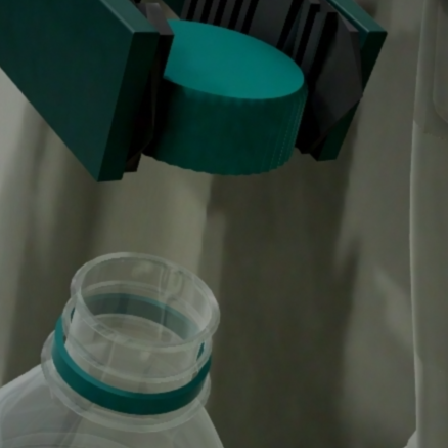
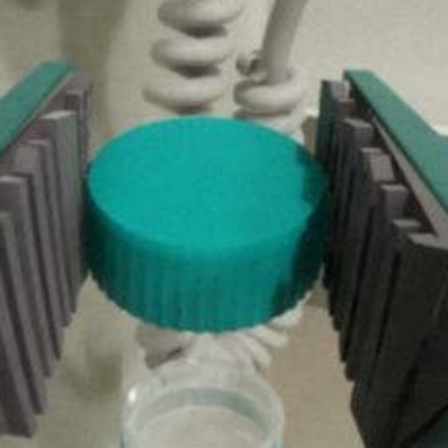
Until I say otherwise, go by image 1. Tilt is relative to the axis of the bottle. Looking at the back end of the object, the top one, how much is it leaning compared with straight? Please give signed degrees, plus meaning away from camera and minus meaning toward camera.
+3°
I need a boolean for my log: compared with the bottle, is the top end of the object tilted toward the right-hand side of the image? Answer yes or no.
no
